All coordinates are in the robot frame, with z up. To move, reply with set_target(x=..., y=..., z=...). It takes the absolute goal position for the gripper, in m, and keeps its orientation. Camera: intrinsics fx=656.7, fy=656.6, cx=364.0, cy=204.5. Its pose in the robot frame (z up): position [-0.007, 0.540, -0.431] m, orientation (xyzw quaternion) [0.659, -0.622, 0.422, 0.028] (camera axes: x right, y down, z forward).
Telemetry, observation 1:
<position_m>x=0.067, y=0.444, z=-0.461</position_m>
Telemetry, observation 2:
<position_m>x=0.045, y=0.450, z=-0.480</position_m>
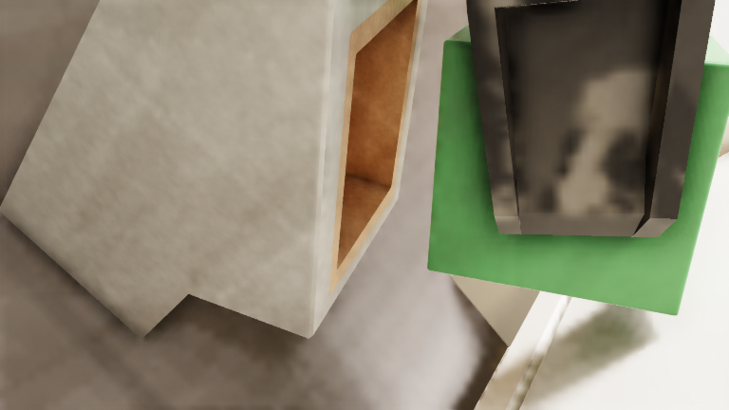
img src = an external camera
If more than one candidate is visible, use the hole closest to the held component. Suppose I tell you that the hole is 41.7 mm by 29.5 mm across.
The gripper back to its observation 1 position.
set_target(x=0.067, y=0.444, z=-0.461)
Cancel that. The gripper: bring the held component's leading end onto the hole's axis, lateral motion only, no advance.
set_target(x=0.044, y=0.450, z=-0.482)
